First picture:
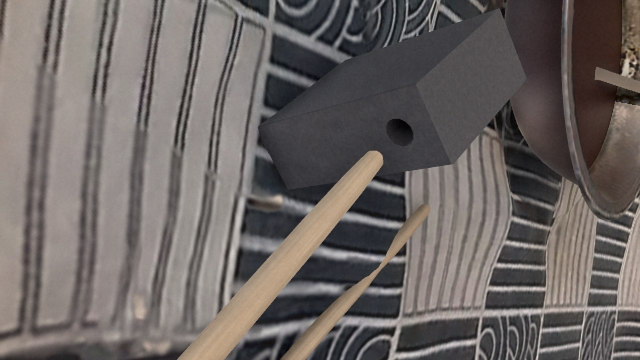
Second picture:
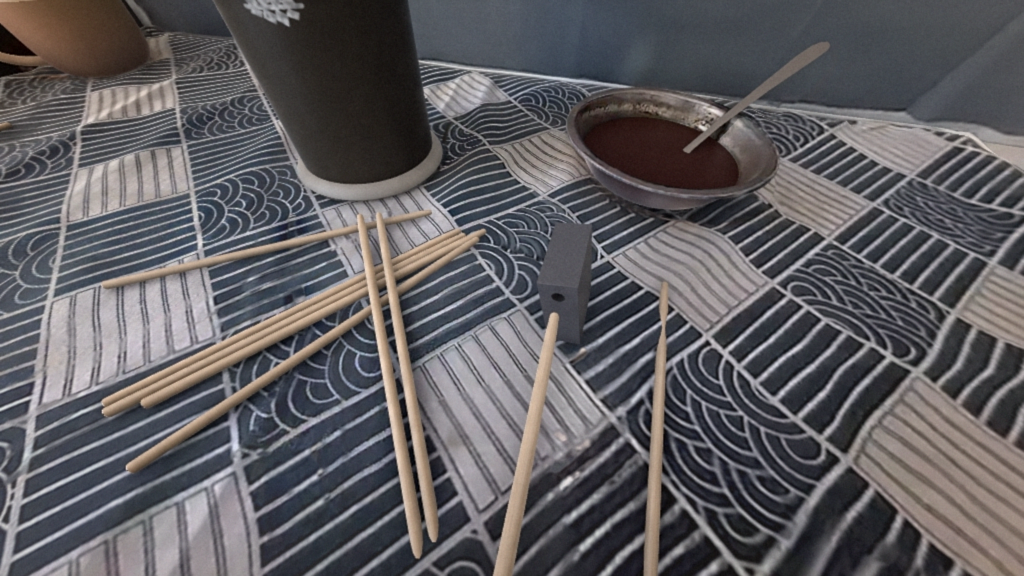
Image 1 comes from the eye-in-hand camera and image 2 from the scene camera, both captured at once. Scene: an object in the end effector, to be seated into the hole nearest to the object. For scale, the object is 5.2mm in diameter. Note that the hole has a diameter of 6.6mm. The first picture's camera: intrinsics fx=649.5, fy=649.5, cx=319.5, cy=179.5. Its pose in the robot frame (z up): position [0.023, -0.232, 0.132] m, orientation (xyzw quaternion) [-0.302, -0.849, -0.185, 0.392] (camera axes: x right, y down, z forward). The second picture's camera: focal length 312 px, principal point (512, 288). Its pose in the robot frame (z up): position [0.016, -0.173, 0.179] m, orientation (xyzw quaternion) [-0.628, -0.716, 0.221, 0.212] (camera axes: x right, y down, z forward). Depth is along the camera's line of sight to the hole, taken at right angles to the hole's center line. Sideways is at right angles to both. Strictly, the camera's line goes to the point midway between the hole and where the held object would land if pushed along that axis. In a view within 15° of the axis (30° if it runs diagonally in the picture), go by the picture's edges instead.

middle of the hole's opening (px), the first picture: (399, 132)
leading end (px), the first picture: (376, 156)
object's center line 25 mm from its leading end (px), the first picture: (310, 232)
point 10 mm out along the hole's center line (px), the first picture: (375, 156)
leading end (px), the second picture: (554, 314)
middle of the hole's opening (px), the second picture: (558, 297)
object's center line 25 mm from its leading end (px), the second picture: (544, 365)
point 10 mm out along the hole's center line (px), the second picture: (553, 315)
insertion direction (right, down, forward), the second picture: [0.29, -0.77, 0.56]
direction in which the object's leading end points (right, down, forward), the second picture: [0.25, -0.76, 0.60]
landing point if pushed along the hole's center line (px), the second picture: (559, 298)
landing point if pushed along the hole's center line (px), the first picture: (399, 134)
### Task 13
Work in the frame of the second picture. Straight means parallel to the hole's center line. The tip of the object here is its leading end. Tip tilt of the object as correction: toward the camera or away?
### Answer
As correction, the tip should be tilted 2.2° toward the camera.
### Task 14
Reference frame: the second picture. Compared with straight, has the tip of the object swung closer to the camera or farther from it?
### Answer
farther
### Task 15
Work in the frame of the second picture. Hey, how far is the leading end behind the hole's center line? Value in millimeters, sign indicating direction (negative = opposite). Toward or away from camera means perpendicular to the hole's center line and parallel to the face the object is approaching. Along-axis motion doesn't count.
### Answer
0
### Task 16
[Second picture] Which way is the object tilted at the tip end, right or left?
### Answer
Left
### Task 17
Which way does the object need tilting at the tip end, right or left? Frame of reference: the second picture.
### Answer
Right
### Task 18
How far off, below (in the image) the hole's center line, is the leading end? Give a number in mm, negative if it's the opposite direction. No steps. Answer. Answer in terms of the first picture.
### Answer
0
